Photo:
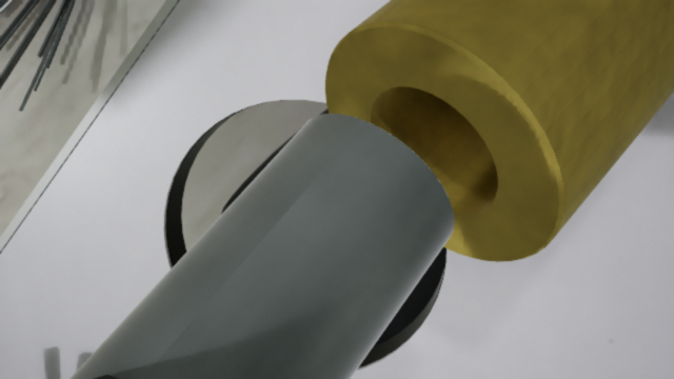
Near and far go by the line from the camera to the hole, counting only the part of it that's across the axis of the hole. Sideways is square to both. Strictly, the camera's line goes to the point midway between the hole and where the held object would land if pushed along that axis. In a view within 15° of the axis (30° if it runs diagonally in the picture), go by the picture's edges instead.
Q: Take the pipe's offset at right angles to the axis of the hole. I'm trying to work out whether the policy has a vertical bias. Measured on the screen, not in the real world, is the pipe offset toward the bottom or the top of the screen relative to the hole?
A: Top

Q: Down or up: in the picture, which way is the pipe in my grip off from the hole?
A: up

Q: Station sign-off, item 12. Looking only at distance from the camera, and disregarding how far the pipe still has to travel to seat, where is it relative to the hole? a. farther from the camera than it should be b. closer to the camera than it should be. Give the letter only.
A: b

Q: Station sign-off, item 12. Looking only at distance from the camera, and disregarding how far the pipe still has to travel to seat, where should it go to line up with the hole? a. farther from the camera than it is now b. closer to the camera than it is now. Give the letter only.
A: a

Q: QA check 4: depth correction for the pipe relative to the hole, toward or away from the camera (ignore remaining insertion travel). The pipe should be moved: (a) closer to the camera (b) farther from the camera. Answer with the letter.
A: b

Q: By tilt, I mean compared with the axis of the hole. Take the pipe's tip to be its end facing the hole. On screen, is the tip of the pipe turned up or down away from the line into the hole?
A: up

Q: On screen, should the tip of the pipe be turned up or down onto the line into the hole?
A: down
